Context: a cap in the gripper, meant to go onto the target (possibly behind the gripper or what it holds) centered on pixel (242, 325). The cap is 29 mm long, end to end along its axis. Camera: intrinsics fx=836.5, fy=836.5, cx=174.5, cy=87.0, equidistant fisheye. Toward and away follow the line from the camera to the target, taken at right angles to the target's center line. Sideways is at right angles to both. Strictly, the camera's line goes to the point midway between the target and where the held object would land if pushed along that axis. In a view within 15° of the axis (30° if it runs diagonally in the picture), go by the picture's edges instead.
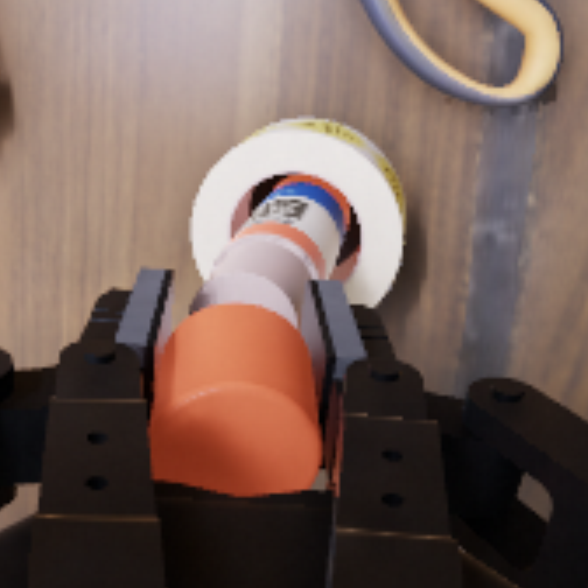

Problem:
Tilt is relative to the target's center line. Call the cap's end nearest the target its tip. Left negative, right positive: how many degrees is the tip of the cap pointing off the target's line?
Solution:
-13°

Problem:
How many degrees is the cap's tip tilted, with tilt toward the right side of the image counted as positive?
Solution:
-13°

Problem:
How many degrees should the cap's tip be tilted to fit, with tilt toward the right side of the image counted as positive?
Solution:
13°

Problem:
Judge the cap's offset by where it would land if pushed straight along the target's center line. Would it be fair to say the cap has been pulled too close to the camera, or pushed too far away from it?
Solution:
pulled

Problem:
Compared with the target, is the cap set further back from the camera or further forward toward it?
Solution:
Further forward

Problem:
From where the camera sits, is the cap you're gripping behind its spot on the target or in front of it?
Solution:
In front

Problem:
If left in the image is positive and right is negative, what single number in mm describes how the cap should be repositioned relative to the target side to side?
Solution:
+3.3 mm
